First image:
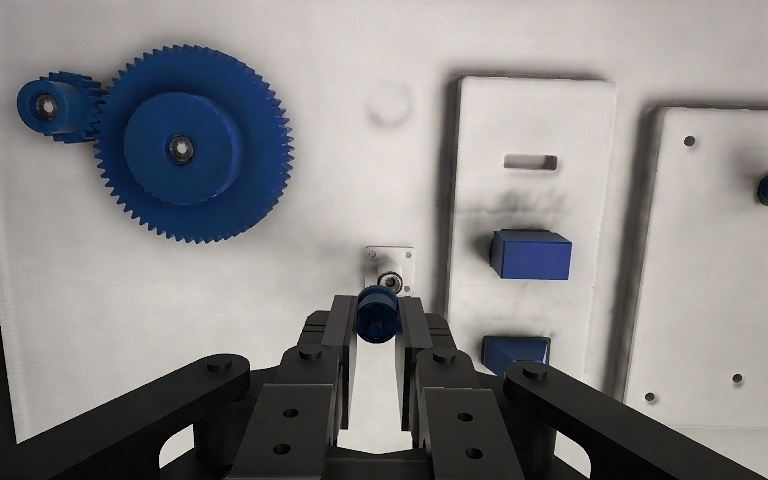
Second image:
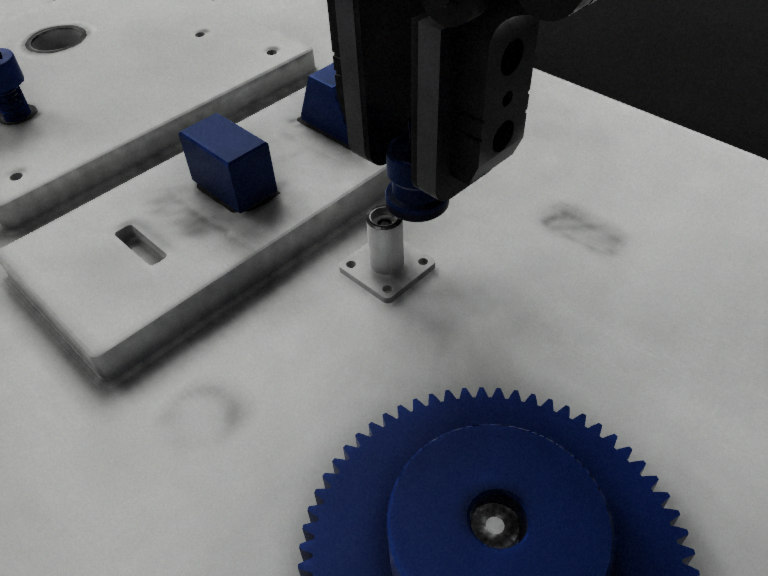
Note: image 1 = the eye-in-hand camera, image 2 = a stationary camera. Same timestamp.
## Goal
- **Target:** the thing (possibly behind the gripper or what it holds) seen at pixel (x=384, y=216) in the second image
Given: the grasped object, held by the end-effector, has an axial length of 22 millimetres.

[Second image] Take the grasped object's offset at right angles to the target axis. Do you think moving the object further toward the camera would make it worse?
No
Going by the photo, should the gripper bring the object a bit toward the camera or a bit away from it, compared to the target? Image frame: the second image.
A bit toward the camera, 2.1 mm.
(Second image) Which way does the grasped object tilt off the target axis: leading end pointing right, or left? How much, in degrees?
left, 1 degree
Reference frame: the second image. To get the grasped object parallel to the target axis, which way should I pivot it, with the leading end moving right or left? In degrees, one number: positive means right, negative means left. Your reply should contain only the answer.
1
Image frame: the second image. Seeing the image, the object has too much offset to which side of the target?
The right
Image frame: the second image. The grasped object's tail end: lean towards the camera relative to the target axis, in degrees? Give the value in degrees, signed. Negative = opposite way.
0
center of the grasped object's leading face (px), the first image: (377, 305)
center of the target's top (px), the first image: (390, 284)
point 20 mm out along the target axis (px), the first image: (390, 305)
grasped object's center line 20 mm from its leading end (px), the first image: (376, 330)
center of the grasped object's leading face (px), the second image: (417, 202)
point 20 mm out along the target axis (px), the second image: (379, 141)
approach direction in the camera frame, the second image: [0.04, 0.69, 0.72]
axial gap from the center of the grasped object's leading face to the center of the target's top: 1.8 mm
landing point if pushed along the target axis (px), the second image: (417, 208)
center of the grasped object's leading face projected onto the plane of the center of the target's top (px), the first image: (377, 303)
